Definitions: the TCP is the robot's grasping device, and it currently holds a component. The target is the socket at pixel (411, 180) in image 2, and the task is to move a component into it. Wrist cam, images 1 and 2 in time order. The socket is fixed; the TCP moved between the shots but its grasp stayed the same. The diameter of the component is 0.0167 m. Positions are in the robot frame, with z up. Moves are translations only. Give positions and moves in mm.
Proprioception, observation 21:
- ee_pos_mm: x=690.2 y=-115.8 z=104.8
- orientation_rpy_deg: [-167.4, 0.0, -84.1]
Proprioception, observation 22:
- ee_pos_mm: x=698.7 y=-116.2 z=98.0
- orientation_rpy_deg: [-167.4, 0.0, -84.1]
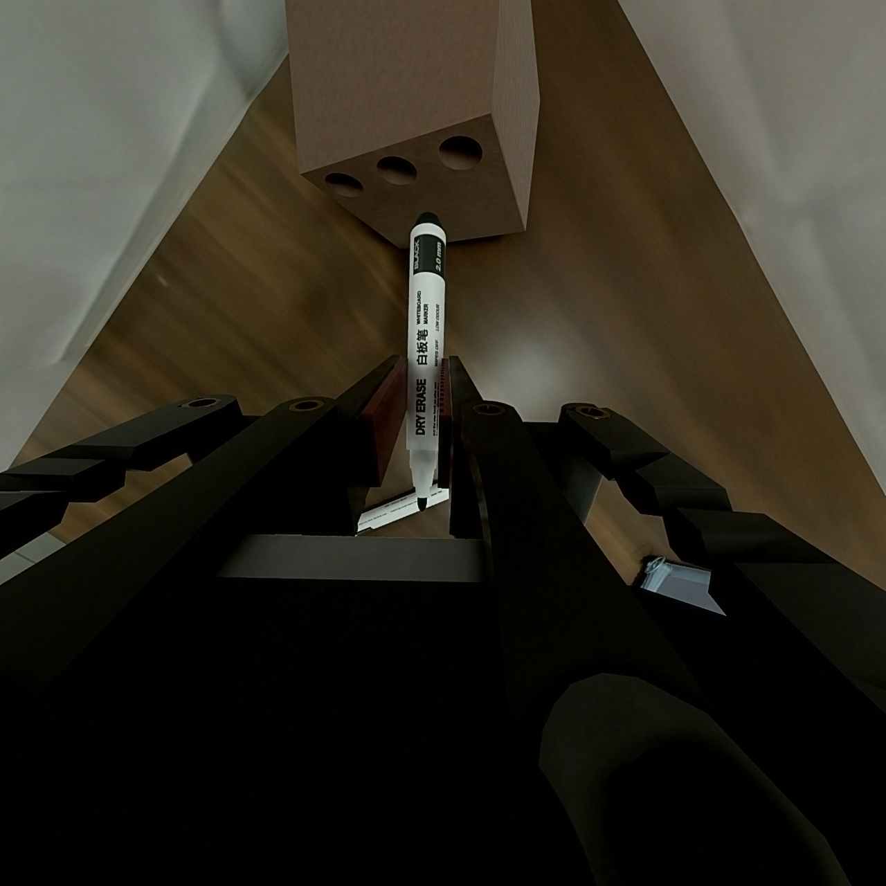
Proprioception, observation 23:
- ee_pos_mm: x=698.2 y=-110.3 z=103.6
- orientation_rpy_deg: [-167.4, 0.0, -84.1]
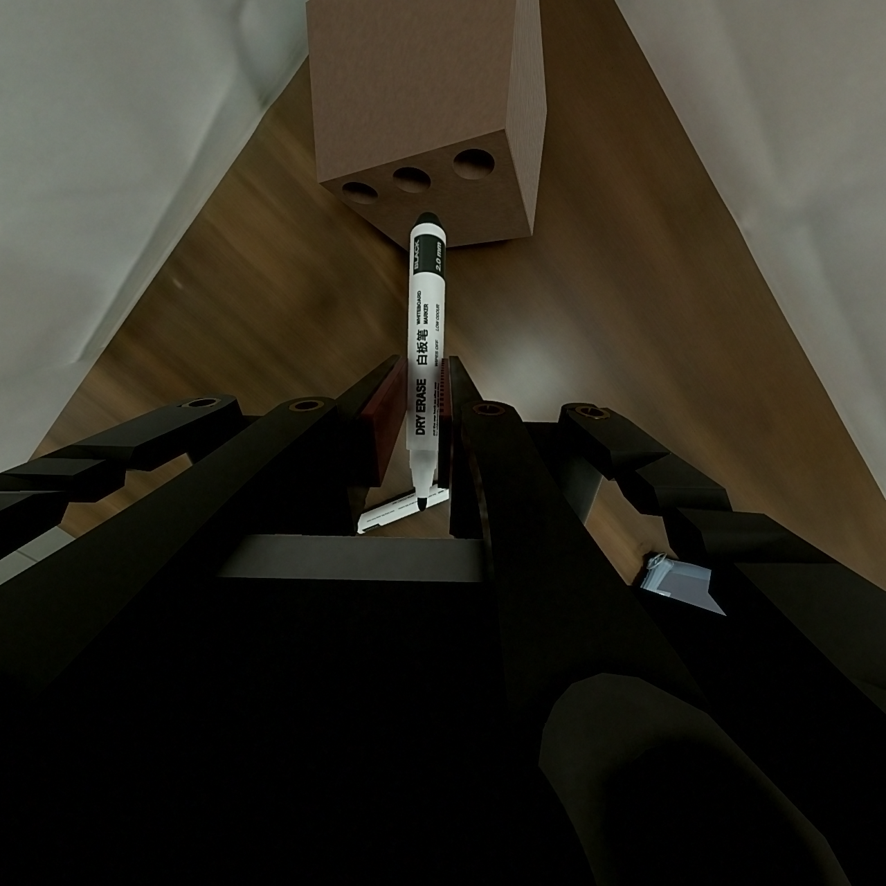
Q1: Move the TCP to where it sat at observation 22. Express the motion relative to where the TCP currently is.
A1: x=0.5 y=-5.9 z=-5.6

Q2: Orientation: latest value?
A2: [-167.4, 0.0, -84.1]
